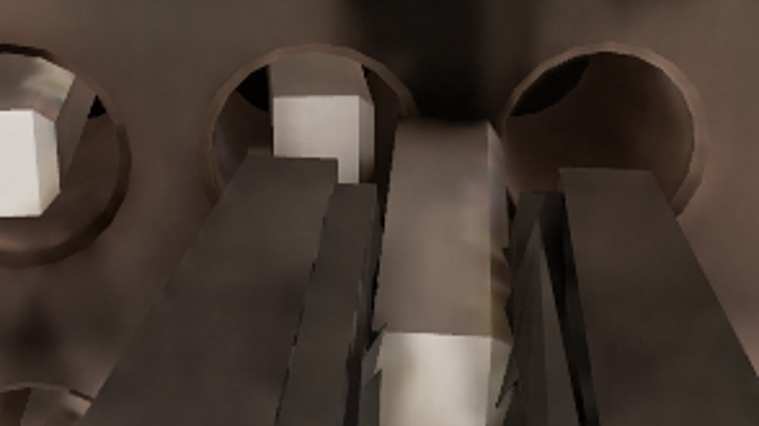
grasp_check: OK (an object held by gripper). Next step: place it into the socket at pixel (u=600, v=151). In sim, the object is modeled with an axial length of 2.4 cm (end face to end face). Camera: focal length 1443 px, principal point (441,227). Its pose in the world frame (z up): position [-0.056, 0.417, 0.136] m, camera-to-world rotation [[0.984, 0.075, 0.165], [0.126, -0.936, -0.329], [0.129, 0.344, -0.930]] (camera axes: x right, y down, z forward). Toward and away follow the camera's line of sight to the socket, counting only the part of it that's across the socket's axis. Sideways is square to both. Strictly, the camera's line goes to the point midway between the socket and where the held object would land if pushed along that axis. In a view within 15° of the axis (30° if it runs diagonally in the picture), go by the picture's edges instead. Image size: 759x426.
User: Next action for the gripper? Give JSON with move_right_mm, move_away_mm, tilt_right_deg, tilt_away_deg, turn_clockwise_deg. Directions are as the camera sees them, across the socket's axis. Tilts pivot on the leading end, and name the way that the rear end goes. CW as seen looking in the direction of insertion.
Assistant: {"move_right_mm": 7.9, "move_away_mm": 5.0, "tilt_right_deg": 11, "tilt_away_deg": -1, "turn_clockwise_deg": 0}
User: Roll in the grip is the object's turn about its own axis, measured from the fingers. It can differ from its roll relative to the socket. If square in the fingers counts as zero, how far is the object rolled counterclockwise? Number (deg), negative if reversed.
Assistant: -0.7
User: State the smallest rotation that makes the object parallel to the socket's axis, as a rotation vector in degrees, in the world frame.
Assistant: [-8, 8, 0]
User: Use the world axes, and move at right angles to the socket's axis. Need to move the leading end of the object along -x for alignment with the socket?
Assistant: no
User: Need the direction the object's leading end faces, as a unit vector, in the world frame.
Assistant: [0.13, 0.13, -0.98]
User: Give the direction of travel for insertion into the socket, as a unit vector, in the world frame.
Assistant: [0.00, 0.00, -1.00]
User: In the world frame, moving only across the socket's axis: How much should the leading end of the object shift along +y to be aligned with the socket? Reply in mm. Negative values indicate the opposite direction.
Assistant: 1.0
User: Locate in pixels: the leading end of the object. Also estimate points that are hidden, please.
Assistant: (449,166)
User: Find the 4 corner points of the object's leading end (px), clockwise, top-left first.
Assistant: (398,114), (505,120), (498,216), (394,210)
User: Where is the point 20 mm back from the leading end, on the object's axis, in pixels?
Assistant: (441,351)
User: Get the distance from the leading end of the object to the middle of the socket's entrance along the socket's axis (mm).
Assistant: 2.1 mm
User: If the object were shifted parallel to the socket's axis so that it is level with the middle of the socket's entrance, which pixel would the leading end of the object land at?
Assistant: (444,155)
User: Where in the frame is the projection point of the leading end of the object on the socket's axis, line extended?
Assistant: (609,162)
